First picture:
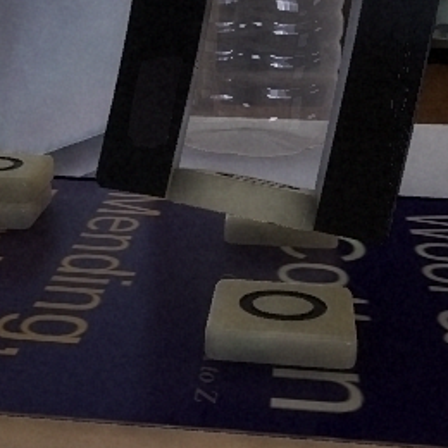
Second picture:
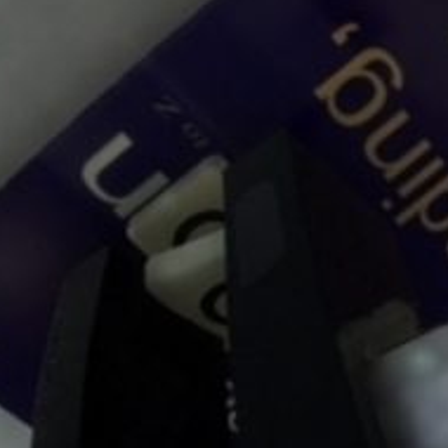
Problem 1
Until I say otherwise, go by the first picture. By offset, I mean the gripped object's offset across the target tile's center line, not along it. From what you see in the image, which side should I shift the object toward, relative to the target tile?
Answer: The right

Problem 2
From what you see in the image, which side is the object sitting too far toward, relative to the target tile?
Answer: The left

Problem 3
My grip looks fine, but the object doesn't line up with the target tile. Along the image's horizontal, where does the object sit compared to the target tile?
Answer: To the left of it.

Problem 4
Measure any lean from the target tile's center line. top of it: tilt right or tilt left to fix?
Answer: left

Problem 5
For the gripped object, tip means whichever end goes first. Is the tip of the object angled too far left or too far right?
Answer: Too far left

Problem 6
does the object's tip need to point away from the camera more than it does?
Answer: yes

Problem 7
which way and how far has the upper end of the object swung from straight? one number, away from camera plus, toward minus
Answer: +13°

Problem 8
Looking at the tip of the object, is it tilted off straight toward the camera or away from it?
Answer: Toward

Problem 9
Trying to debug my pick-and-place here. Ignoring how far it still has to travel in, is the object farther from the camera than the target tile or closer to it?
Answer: Farther

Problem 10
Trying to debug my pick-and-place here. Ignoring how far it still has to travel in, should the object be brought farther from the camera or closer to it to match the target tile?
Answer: Closer

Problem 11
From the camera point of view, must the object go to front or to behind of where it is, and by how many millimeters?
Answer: To front, 1.4 mm
